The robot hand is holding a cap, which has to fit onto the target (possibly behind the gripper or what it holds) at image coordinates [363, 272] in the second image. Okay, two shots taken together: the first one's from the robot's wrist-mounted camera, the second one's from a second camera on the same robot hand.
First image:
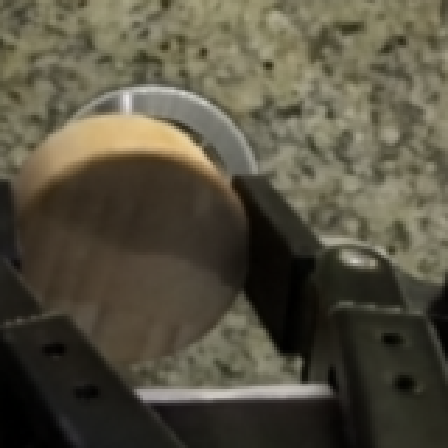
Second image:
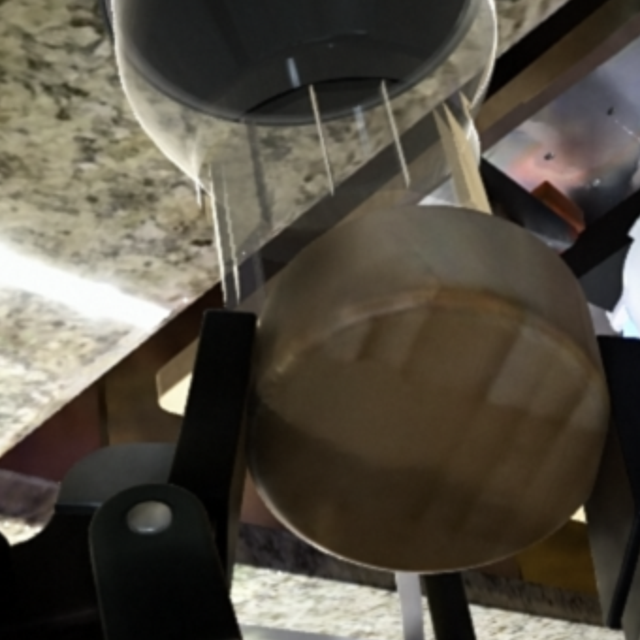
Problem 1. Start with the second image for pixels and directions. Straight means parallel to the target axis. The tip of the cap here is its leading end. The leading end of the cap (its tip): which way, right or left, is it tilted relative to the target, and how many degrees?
Right, 8.0°

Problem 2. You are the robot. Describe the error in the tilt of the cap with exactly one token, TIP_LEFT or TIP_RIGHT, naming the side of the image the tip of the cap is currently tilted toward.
TIP_RIGHT

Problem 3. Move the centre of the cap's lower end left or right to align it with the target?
Left

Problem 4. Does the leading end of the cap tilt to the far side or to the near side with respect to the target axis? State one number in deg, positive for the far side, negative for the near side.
21.9

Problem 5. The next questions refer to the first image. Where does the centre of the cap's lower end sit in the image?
(112, 216)

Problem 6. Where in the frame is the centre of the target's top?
(144, 205)

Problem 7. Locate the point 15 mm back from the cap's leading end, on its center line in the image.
(124, 245)

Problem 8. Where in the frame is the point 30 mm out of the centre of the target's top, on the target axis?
(140, 216)

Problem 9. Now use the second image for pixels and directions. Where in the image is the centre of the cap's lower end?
(427, 344)

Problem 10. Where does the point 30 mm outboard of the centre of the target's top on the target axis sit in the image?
(401, 442)

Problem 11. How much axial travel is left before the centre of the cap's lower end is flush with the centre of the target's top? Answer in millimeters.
15.3 mm

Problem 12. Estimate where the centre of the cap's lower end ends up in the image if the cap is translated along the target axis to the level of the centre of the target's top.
(406, 263)

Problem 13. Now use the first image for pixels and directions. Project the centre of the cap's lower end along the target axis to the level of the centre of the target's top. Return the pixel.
(116, 210)

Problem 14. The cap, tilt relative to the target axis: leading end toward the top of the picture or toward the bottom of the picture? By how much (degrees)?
Up, 19.1°

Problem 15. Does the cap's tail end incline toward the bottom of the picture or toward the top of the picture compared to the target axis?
Down
